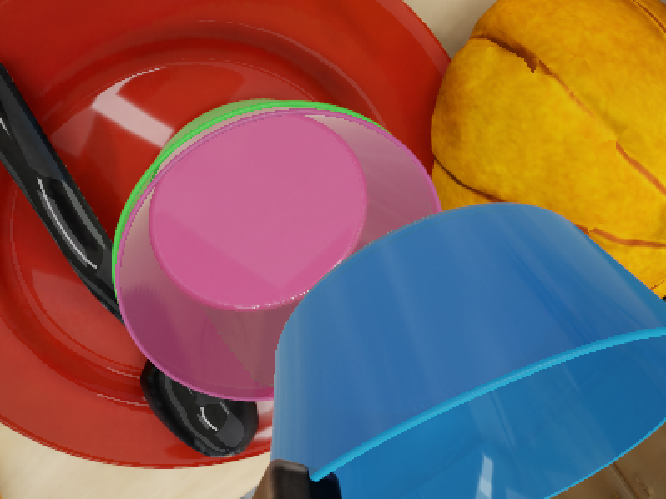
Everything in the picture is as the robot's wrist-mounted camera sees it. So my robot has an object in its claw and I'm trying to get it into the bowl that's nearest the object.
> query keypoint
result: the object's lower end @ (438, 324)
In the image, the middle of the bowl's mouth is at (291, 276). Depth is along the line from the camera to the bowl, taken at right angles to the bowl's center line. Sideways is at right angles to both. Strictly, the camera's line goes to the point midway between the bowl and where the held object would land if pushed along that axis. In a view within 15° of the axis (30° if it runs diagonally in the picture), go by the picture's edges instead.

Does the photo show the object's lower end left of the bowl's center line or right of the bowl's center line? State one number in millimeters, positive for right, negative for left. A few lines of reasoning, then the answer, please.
Leading end at (438, 324), bowl at (291, 276)
Gap along the axis ≈ 47.4 mm
Pushed straight in, it lands at (377, 242)
Its miss has a component of 91.7 px right
Scale that way ≈ 2.87 px/mm
Offset = 91.7 / 2.87 = 32.0 mm
Final answer: 32.0
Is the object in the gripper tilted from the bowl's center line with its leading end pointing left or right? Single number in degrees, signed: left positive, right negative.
-9
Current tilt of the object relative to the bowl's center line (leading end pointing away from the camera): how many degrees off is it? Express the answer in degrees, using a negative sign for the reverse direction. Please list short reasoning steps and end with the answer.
If it were straight, the object would be seen about 49° from end-on
It's seen about 60° from end-on
Its tail end leans 60 - 49 = 11° farther from the camera, so its leading end points closer to the camera
Final answer: -11
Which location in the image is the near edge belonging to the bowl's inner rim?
(198, 146)
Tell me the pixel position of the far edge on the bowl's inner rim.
(355, 369)
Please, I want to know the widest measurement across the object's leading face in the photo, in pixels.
326
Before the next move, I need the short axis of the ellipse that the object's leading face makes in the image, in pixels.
175
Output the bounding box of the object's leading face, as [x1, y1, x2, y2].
[276, 198, 581, 408]
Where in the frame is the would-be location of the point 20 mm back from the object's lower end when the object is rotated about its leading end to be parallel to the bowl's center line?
(471, 370)
